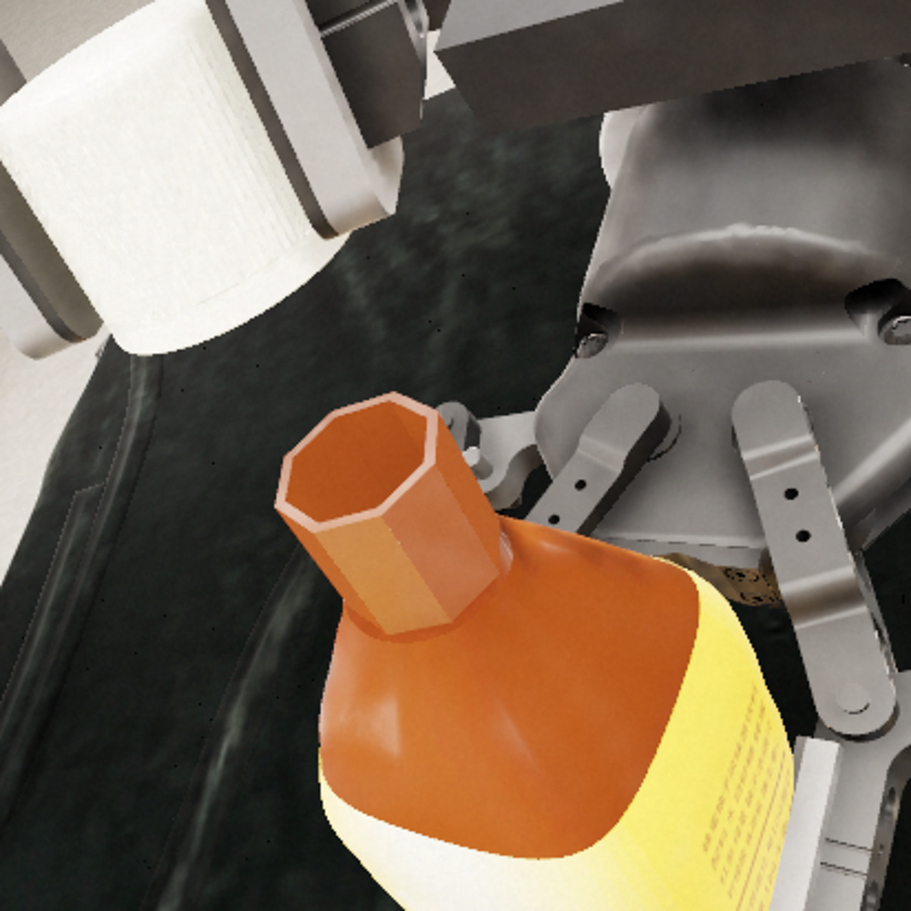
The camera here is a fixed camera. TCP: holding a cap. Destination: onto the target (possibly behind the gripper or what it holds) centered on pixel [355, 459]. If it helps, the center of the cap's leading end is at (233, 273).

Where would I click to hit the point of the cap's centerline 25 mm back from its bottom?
(110, 50)
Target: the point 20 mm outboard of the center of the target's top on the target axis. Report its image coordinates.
(279, 341)
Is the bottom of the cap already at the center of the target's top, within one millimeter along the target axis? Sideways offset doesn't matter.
no
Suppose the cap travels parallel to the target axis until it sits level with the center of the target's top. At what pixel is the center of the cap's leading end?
(354, 460)
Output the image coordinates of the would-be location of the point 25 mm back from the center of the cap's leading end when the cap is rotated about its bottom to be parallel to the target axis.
(99, 66)
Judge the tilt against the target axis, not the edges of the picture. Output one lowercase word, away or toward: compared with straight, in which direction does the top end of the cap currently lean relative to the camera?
away
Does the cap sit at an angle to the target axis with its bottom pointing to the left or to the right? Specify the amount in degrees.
left, 4°
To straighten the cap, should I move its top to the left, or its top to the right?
Top to the left
